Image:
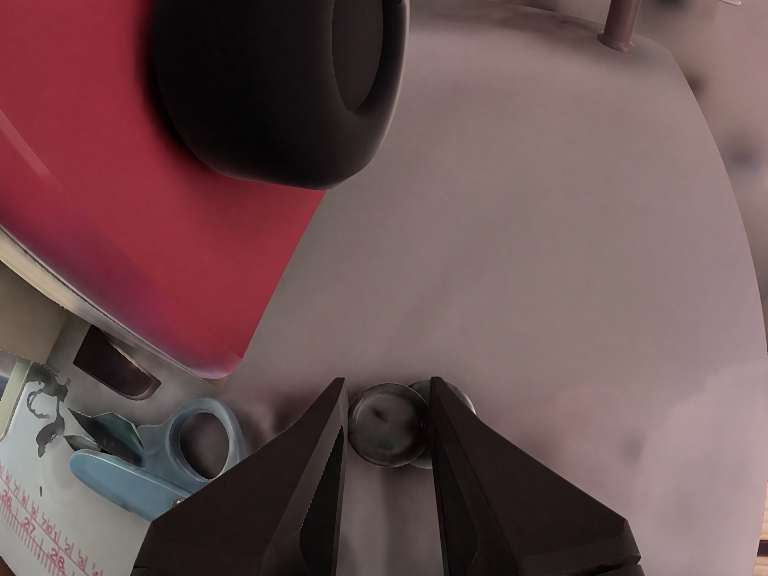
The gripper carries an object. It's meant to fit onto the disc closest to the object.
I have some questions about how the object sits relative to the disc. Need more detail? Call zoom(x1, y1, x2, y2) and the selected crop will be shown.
zoom(240, 256, 560, 576)
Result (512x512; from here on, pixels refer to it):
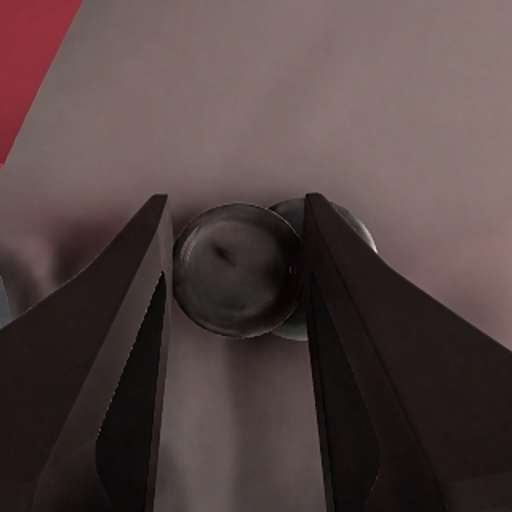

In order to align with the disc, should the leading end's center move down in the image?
no

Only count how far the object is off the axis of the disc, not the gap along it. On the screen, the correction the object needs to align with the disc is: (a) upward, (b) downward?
(a) upward

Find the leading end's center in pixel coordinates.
(238, 271)

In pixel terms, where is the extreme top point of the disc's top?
(303, 196)

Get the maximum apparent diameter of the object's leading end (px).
137

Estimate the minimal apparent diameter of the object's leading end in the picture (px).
132

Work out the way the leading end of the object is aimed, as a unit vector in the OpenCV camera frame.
[0.02, 0.48, 0.87]

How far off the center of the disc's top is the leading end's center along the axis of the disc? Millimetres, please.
Hard to tell from nearly end-on: about 0 to 6 mm. A side view would settle it.

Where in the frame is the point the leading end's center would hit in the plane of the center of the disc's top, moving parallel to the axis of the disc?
(239, 273)
